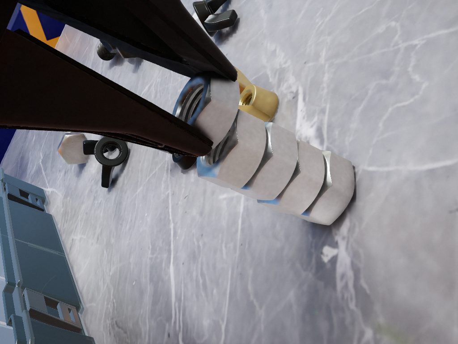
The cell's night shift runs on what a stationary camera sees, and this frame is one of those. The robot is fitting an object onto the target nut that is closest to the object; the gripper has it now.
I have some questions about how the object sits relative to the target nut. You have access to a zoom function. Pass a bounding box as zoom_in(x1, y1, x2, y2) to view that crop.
zoom_in(130, 20, 310, 200)
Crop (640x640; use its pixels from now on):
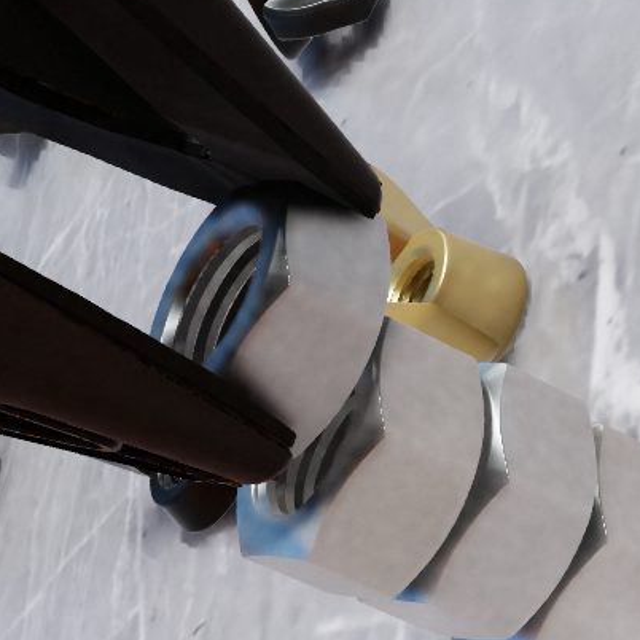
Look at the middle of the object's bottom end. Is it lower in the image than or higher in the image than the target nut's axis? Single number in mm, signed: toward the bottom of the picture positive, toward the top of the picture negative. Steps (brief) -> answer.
Leading end at [319, 346], target nut at [302, 431]
Gap along the axis ≈ 1.3 mm
Pushed straight on, it lands at [331, 352]
Its miss has a component of 84.3 px toward the top of the picture
Scale that way ≈ 11.09 px/mm
Offset = 84.3 / 11.09 = 7.6 mm
Answer: -7.6
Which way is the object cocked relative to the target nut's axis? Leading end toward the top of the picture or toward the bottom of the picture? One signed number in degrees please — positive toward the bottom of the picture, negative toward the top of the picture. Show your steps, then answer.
Leading end at [319, 346]
10 mm back along its center line: [226, 300]
If it were straight, that would be at [226, 301]
The difference has a component of 0.9 px toward the top of the picture
At about 11.35 px/mm, that's 0.9 / 11.35 = 0.1 mm
Its back end leans asin(0.1 / 10) = 1° that way, so its leading end points toward the bottom of the picture
Answer: 1
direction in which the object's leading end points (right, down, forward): [0.82, 0.37, 0.44]
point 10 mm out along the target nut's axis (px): [208, 388]
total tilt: 1°
